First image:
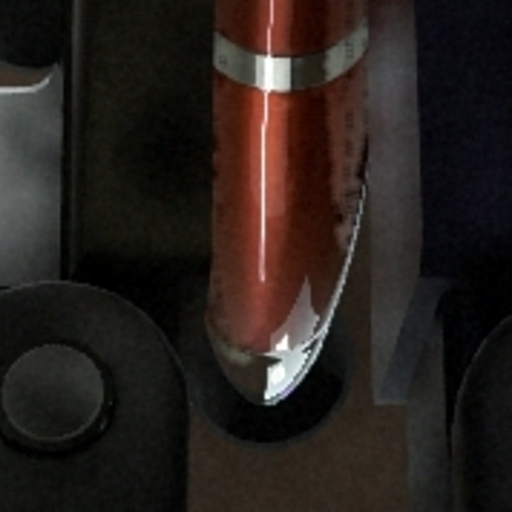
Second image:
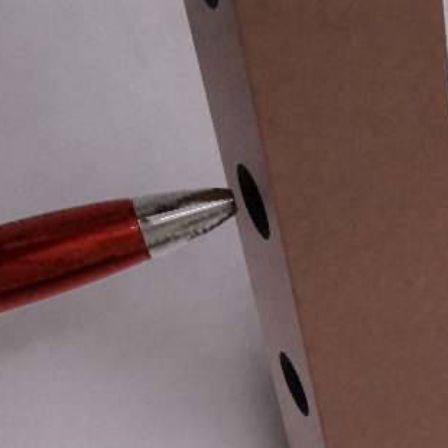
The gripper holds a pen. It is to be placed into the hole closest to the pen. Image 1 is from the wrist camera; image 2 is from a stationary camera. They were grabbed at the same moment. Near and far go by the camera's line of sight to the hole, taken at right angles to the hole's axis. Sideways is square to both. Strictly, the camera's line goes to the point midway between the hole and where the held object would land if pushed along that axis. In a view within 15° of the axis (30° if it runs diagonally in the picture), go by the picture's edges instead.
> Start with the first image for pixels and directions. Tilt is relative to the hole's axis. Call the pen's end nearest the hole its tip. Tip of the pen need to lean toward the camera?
No

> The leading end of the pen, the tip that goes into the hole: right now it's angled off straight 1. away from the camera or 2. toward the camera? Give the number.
2

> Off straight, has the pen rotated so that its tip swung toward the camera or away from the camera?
Toward the camera

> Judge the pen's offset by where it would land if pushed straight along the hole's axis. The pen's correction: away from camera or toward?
Away from the camera.

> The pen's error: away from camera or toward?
Toward the camera.

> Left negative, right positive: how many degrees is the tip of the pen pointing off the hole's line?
-10°

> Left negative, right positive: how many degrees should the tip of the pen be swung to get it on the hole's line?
10°

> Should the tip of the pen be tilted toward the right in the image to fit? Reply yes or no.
yes
